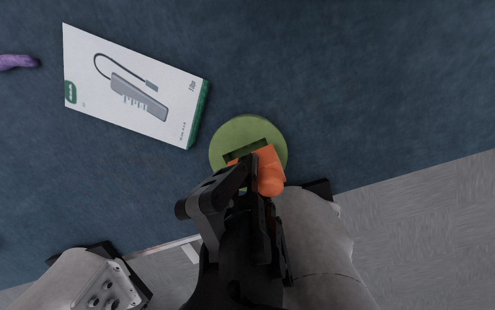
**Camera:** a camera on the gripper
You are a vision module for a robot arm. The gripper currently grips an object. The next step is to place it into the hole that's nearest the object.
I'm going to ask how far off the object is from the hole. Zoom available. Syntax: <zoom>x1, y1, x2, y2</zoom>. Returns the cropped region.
<zoom>170, 110, 300, 240</zoom>
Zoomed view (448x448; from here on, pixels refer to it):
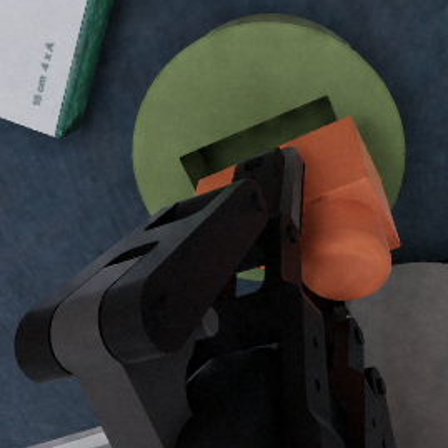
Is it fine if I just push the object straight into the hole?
No. Tilt the object's tail end 14 degrees closer to the camera, pivoting on its leading end. Roll it 3 degrees clockwise, as seen from its tail end. Move the object 8.6 mm left and 1.1 mm closer to the camera. Then slide it straight in.
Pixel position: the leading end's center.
(288, 179)
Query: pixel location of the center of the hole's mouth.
(267, 163)
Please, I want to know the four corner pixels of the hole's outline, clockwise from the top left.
(177, 157), (327, 94), (357, 169), (213, 225)
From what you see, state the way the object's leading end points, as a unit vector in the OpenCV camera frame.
[0.01, -0.55, 0.84]
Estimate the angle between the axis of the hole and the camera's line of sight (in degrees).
20 degrees
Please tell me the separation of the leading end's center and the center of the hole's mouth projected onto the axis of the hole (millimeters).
14.2 mm
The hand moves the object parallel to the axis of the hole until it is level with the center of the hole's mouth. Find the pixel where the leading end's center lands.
(288, 166)
